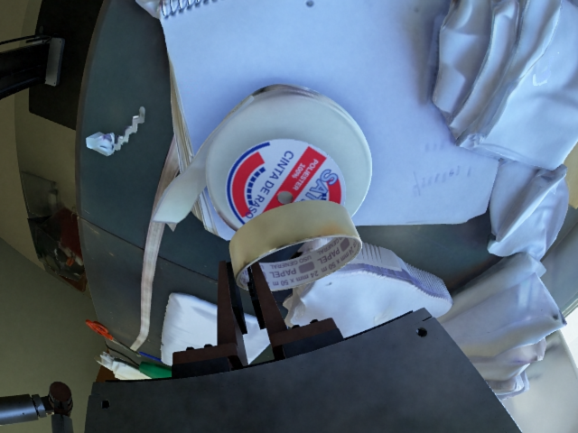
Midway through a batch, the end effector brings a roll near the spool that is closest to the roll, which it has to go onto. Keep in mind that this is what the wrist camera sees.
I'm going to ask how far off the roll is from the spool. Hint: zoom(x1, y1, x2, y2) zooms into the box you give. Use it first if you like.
zoom(170, 80, 460, 370)
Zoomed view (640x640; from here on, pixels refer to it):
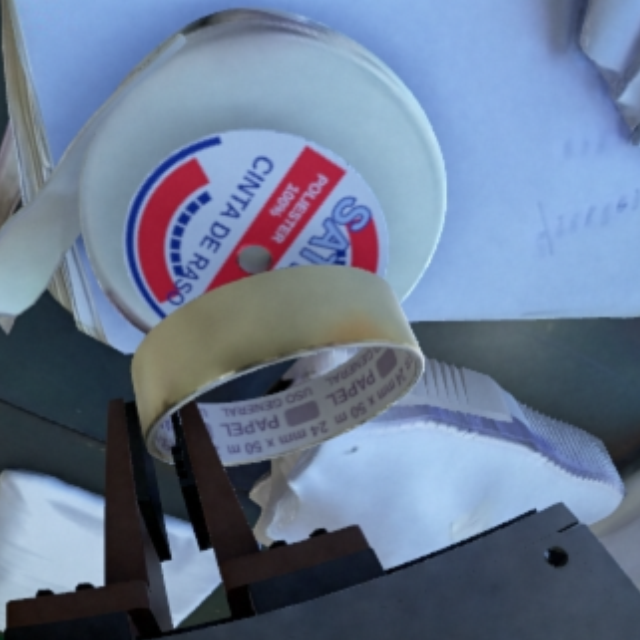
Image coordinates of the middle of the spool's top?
(255, 260)
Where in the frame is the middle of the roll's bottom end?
(267, 348)
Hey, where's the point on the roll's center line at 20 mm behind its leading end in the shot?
(287, 410)
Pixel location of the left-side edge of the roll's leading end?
(133, 379)
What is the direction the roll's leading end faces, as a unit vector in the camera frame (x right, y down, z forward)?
[-0.27, -0.82, 0.51]
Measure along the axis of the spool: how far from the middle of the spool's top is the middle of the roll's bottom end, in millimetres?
18.0 mm
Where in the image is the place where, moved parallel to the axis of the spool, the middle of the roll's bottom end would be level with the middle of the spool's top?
(268, 310)
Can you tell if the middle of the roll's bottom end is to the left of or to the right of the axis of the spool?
right
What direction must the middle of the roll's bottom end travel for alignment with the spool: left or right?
left
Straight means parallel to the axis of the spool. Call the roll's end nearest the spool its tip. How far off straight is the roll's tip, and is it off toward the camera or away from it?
21°, toward the camera
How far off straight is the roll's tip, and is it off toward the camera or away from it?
21°, toward the camera
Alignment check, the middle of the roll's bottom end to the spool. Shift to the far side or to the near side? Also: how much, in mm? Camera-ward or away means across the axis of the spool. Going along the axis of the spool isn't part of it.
near side, 18.7 mm
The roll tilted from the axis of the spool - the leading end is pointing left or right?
left
